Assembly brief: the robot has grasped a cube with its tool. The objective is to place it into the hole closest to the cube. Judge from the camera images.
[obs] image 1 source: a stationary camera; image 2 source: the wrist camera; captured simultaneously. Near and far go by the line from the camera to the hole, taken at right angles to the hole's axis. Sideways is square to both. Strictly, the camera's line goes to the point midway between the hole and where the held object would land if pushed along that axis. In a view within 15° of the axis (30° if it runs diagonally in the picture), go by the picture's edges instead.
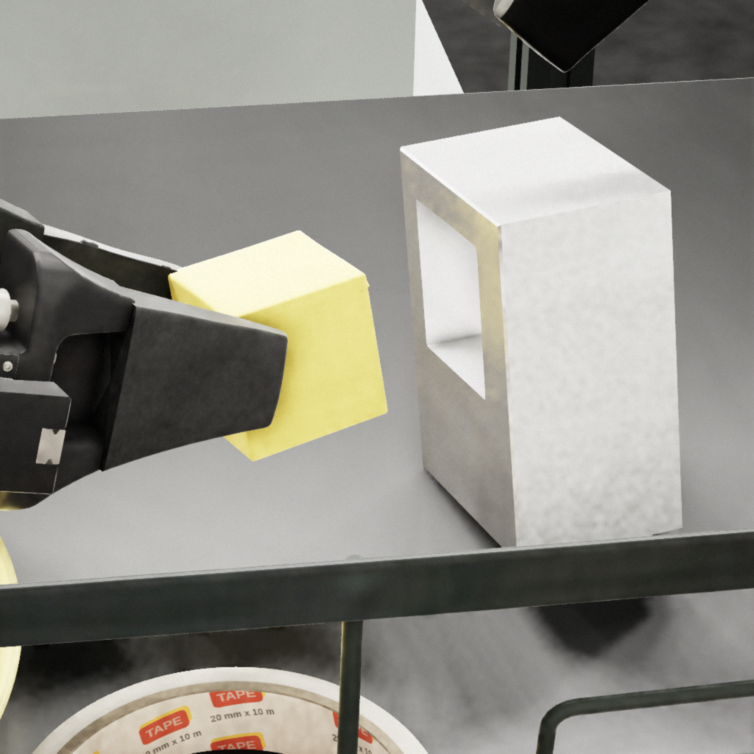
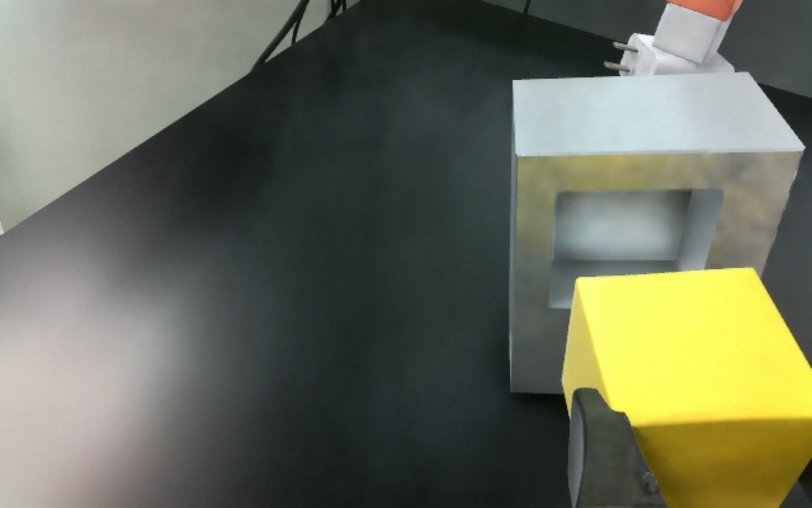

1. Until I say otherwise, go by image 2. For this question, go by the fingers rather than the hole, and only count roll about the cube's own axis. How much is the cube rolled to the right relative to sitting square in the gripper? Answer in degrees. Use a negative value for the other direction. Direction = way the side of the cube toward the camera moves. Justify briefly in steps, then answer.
Across its leading end, its midline runs from (567, 331) to (731, 323)
Square in the fingers, that would run from (567, 330) to (731, 323)
So it's rolled about 1° to the left
Answer: -1
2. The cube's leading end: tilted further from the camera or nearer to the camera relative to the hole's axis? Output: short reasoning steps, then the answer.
If it were straight, the cube would be seen about 46° from end-on
It's seen about 53° from end-on
Its tail end leans 53 - 46 = 7° further from the camera, so its leading end points nearer to the camera
Answer: Nearer
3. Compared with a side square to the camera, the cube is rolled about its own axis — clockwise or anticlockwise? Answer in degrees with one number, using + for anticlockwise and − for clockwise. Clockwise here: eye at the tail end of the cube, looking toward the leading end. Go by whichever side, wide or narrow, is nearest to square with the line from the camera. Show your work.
Across its leading end, its midline runs from (567, 331) to (731, 323)
Square to the camera, that would run from (570, 350) to (734, 302)
So it's rolled about 22° clockwise
Answer: -22
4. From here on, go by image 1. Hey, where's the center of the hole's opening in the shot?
(450, 298)
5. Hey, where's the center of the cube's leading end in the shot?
(345, 319)
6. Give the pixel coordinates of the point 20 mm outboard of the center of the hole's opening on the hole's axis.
(368, 314)
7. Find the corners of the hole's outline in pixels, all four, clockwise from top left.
(415, 197), (476, 247), (486, 401), (426, 345)
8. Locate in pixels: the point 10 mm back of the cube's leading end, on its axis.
(305, 333)
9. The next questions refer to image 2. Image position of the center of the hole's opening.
(628, 253)
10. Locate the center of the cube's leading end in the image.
(648, 327)
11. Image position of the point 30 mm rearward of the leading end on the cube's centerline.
(695, 455)
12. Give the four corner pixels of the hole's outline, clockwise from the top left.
(555, 190), (726, 188), (694, 310), (547, 307)
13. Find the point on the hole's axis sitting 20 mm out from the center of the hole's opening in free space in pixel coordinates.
(643, 309)
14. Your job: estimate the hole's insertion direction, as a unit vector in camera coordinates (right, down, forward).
[0.11, -0.62, 0.78]
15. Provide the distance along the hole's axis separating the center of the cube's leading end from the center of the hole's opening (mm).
25.8 mm
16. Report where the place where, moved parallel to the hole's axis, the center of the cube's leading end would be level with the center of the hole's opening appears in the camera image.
(629, 253)
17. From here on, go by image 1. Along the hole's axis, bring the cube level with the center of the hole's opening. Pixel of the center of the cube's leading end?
(450, 297)
